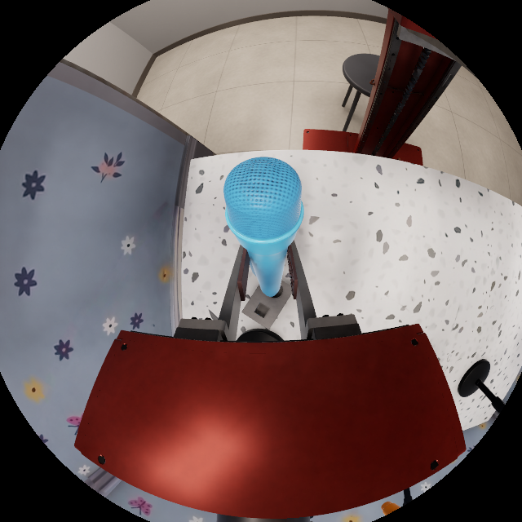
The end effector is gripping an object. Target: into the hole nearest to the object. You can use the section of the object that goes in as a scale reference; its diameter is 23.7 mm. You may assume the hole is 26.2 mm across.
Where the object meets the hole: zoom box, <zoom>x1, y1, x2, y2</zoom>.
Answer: <zoom>230, 250, 330, 350</zoom>
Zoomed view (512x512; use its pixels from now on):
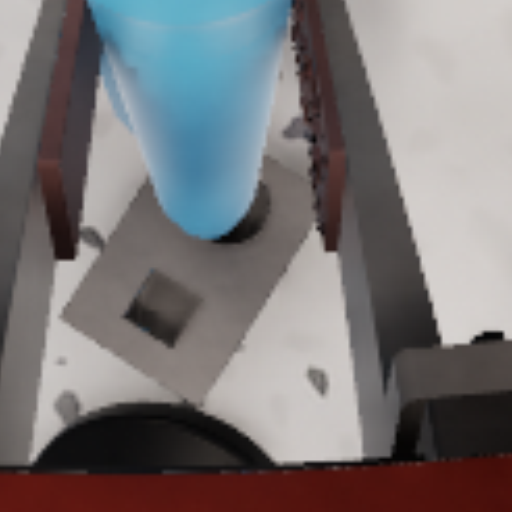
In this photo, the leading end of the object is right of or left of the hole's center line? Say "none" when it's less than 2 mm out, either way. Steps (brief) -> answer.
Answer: Leading end at (207, 203), hole at (228, 202)
Gap along the axis ≈ 3.6 mm
Pushed straight in, it lands at (207, 204)
Its miss has a component of 21.2 px left
Scale that way ≈ 3.17 px/mm
Offset = 21.2 / 3.17 = 6.7 mm
Answer: left
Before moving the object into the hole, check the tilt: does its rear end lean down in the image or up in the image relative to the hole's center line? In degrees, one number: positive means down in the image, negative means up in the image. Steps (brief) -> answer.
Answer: Leading end at (207, 203)
50 mm back along its center line: (203, 154)
If it were straight, that would be at (203, 191)
The difference has a component of 37.4 px up in the image
At about 3.81 px/mm, that's 37.4 / 3.81 = 9.8 mm
Its rear end leans asin(9.8 / 50) = 11° that way, so its leading end points down in the image
Answer: -11
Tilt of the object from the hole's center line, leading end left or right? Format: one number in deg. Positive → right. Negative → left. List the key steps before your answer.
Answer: Leading end at (207, 203)
50 mm back along its center line: (203, 154)
If it were straight, that would be at (203, 191)
The difference has a component of 0.4 px right
At about 3.8 px/mm, that's 0.4 / 3.8 = 0.1 mm
Its rear end leans asin(0.1 / 50) = 0° that way
Answer: 0
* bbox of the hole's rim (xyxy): [187, 161, 270, 244]
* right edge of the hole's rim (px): (270, 202)
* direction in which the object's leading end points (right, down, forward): [0.07, 0.40, 0.92]
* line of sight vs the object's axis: 15 degrees
